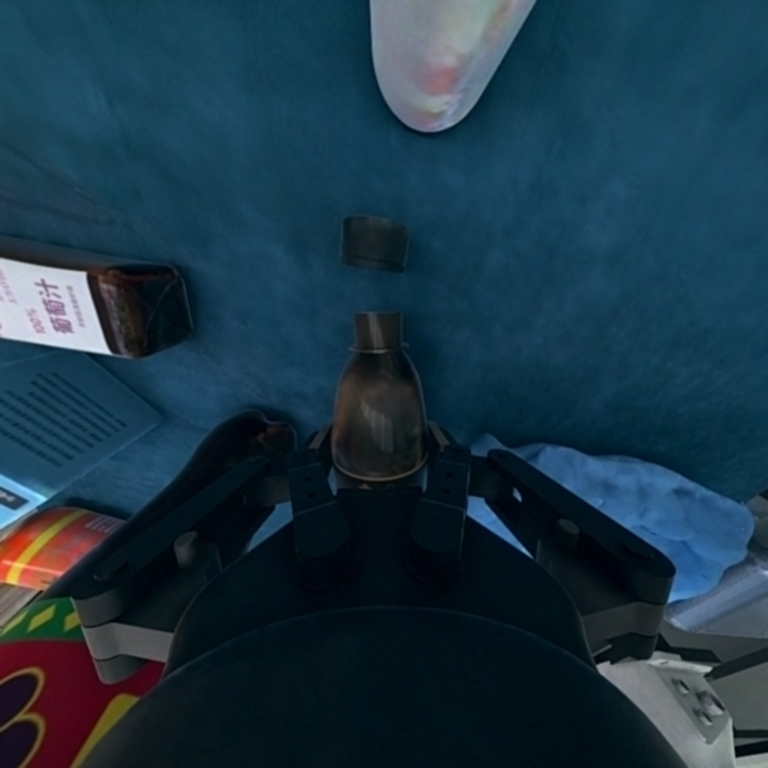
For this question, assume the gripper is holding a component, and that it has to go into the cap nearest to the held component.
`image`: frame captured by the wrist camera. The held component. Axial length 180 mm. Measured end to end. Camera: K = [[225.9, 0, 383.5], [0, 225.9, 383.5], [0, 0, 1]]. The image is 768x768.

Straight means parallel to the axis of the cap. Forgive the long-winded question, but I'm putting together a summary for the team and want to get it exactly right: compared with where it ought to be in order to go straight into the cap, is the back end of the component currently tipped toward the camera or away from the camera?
Toward

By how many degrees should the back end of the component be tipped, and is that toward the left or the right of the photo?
8°, toward the left.

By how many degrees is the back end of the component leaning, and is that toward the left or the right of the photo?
8°, toward the right.

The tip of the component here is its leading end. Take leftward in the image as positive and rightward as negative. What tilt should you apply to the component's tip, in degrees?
-8°

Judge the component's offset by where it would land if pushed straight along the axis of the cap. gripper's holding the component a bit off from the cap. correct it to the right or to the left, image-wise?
to the left

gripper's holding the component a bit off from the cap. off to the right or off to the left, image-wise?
to the right
